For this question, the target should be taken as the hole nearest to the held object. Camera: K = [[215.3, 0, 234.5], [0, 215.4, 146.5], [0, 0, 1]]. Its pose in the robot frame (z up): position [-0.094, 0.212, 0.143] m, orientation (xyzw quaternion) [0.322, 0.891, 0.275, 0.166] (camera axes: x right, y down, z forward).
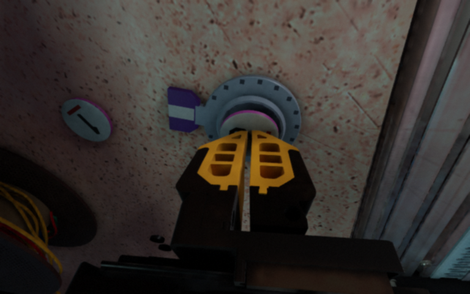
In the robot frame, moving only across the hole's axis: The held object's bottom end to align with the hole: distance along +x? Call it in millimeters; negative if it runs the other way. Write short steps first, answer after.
Move right ≈ 0.4 mm, along [-0.70, 0.71, 0.00]
Move to the far side ≈ 0.5 mm, along [0.71, 0.70, 0.00]
x: 0.4 × -0.7 + 0.5 × 0.71 = 0.1 mm
So: 0.1

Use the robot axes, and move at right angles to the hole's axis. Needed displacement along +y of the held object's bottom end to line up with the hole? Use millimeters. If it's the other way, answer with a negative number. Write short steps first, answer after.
Move right ≈ 0.4 mm, along [-0.70, 0.71, 0.00]
Move to the far side ≈ 0.5 mm, along [0.71, 0.70, 0.00]
y: 0.4 × 0.71 + 0.5 × 0.7 = 0.6 mm
So: 0.6

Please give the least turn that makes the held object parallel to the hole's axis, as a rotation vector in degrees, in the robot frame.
[7, -6, 0]

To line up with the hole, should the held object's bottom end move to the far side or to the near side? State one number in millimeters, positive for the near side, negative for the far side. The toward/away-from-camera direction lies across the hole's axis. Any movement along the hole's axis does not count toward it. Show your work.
Leading end at [249, 133], hole at [249, 131]
Gap along the axis ≈ 3.9 mm
Pushed straight in, it lands at [249, 130]
Its miss has a component of 0.6 px to the near side
Scale that way ≈ 1.19 px/mm
Offset = 0.6 / 1.19 = 0.5 mm
So: -0.5

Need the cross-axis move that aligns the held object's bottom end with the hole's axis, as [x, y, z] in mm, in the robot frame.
[0.1, 0.6, 0.0]

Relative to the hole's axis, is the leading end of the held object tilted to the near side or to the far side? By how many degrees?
9 degrees to the near side

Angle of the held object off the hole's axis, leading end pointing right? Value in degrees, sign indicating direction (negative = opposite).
-1

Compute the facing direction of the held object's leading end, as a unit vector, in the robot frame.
[-0.10, -0.13, -0.99]
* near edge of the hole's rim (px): [253, 103]
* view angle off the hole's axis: 33 degrees
